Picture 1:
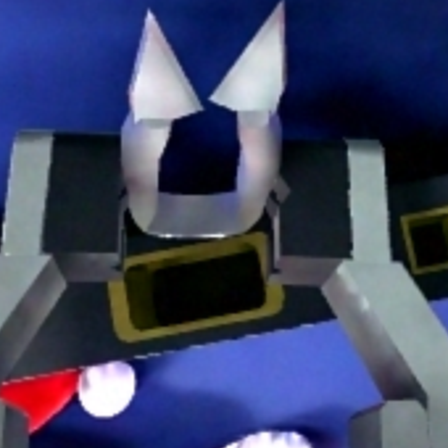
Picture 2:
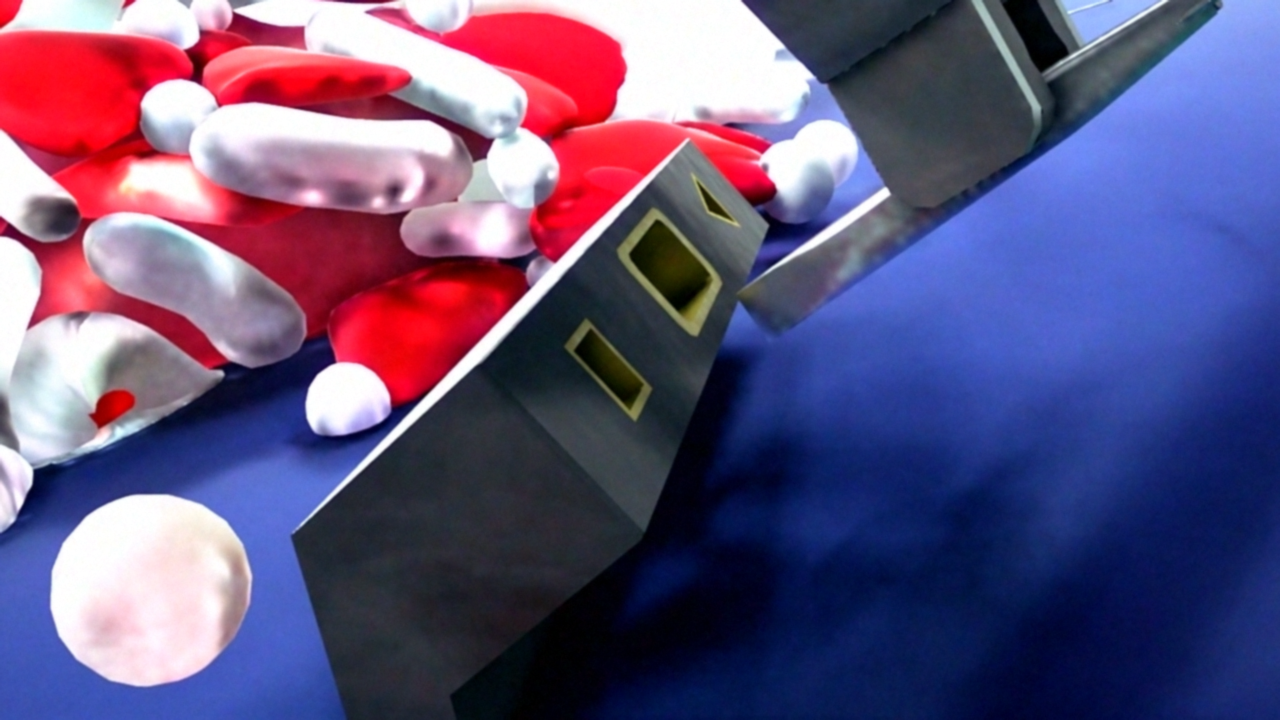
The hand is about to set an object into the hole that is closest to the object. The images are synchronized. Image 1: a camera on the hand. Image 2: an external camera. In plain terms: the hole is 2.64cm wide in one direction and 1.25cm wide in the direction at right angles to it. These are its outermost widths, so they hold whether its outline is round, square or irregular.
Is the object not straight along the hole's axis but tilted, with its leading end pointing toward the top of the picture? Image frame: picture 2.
yes
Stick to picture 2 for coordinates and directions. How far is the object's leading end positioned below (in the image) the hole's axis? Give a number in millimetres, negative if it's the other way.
12.7
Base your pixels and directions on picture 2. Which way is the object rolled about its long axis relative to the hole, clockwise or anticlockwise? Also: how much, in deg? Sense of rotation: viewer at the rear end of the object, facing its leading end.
clockwise, 9°
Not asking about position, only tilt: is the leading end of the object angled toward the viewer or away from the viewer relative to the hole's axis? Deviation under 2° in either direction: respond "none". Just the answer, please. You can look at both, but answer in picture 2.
away
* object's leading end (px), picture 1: (194, 216)
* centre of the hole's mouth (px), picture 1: (194, 286)
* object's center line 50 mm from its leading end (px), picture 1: (201, 151)
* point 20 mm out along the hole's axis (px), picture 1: (174, 285)
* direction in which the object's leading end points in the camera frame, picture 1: [-0.08, 0.31, 0.95]
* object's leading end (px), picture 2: (757, 314)
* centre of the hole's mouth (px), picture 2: (673, 267)
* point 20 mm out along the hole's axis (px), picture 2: (778, 173)
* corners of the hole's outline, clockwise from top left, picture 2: (658, 216), (714, 277), (690, 326), (626, 256)
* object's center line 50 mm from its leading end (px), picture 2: (1065, 95)
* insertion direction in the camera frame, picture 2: [-0.71, 0.62, 0.33]
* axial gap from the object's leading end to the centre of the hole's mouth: 5.2 mm
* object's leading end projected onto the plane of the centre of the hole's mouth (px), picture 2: (729, 337)
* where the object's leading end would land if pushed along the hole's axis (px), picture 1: (199, 219)
